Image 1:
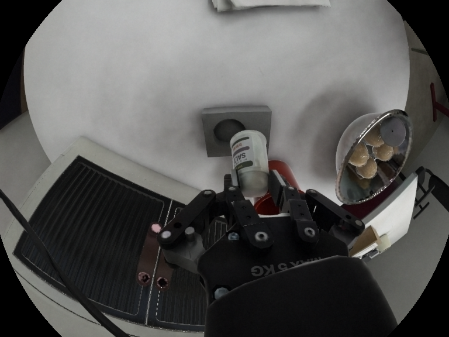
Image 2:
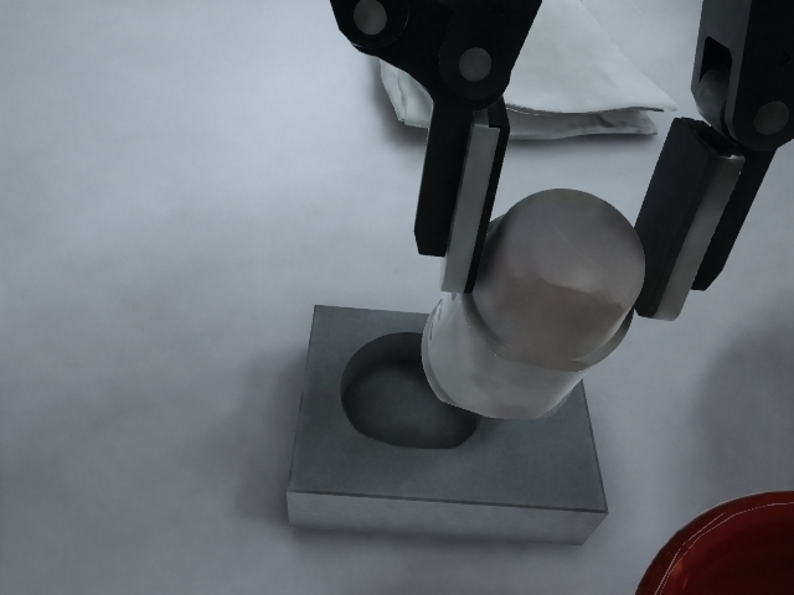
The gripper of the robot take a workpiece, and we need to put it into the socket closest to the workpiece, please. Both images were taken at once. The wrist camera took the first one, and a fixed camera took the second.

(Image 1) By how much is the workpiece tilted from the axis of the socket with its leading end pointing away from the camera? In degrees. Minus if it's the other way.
-20
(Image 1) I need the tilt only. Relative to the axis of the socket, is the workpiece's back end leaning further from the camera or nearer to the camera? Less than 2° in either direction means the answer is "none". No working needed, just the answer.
further
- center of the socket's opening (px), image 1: [229, 134]
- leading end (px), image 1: [248, 142]
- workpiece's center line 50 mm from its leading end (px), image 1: [252, 178]
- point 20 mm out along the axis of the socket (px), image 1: [230, 141]
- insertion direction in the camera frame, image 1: [0.00, -0.62, 0.78]
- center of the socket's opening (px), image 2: [413, 389]
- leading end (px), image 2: [498, 353]
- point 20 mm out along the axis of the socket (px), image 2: [420, 351]
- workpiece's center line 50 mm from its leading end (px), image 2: [550, 289]
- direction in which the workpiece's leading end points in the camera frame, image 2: [-0.08, 0.36, 0.93]
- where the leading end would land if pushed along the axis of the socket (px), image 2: [483, 395]
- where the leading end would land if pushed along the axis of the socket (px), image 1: [246, 134]
